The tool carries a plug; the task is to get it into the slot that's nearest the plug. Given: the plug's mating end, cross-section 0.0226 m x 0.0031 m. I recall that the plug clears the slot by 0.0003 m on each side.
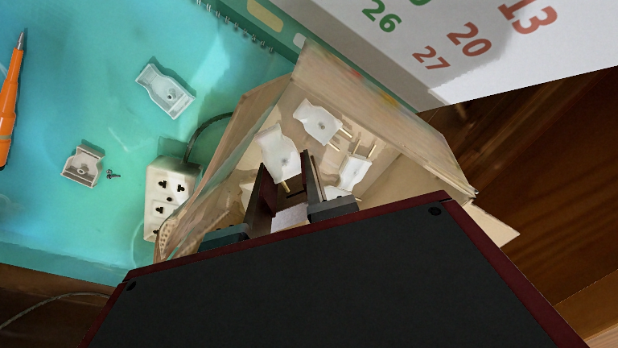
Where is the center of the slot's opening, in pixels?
(298, 193)
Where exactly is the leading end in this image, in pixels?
(298, 187)
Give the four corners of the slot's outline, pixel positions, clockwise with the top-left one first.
(286, 196), (310, 187), (310, 189), (286, 199)
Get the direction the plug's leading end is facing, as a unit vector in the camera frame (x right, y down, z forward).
[0.35, 0.70, 0.62]
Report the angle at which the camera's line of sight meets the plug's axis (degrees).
50
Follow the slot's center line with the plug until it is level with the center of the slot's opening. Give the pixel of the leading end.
(298, 188)
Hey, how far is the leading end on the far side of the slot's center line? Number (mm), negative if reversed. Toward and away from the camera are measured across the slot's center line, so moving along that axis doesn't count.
+6.9
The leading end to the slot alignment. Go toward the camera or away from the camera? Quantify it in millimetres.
6.9 mm toward
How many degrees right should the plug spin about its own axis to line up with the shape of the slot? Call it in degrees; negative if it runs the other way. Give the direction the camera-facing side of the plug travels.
-5
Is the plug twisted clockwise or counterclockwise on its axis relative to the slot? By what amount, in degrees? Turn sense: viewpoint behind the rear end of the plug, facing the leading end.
5 degrees counterclockwise
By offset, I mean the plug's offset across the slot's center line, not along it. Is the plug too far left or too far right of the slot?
right
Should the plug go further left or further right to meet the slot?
left
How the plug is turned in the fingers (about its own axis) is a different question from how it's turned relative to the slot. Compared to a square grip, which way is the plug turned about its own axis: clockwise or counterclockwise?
Counterclockwise
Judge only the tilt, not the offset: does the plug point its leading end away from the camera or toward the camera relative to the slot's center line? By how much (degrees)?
9 degrees away
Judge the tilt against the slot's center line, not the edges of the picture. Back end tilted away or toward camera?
toward
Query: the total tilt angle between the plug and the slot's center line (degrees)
10
